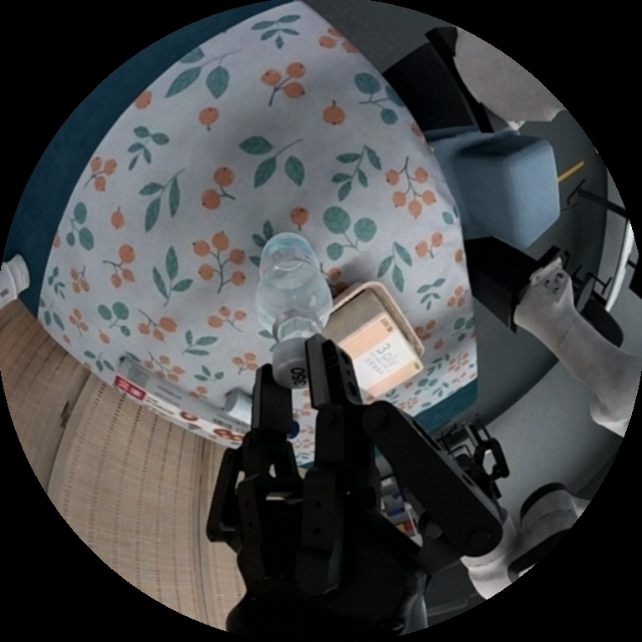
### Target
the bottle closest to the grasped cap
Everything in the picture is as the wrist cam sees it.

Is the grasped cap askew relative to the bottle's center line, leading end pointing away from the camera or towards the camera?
towards
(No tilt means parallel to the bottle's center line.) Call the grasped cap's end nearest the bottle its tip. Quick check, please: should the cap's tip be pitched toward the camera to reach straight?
No
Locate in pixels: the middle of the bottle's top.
(300, 346)
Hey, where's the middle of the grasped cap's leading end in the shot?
(298, 354)
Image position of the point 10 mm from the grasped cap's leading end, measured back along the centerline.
(300, 369)
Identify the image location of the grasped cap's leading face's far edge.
(300, 368)
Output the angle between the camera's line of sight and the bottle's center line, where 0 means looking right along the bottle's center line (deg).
43
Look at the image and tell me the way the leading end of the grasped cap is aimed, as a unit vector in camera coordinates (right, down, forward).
[-0.17, -0.69, 0.70]
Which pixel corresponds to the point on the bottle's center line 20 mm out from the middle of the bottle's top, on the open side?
(304, 371)
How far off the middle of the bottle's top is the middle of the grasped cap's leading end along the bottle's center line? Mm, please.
6.4 mm
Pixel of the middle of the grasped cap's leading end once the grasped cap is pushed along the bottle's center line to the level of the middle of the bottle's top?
(297, 346)
